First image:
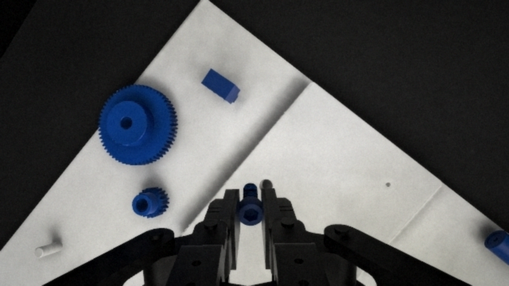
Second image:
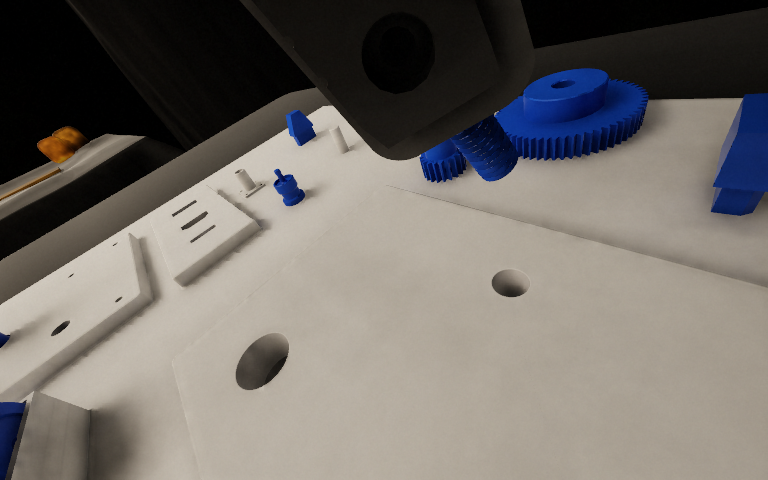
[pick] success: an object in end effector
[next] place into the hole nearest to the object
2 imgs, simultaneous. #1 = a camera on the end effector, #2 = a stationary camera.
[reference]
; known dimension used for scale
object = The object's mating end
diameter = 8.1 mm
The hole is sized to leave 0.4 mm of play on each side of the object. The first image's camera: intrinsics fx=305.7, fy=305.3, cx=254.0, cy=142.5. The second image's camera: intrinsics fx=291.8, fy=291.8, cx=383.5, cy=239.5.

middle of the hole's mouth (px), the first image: (265, 185)
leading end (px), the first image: (250, 189)
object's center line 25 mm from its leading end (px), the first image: (250, 211)
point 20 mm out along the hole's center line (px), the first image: (261, 188)
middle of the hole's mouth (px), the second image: (510, 282)
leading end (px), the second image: (498, 164)
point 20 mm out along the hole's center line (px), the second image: (505, 225)
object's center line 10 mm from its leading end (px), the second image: (474, 131)
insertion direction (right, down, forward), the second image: [0.32, 0.71, 0.62]
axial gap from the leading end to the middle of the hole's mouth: 32.8 mm
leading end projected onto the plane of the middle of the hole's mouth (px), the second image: (508, 269)
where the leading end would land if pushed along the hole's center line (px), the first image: (259, 185)
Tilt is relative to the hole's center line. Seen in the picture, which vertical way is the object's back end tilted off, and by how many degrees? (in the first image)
Down, 22°
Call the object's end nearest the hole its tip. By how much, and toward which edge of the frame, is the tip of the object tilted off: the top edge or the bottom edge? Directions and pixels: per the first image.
22° toward the top edge
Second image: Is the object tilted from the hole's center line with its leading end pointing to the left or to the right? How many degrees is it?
right, 20°
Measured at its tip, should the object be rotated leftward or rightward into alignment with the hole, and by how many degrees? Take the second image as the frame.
Leftward, 20°
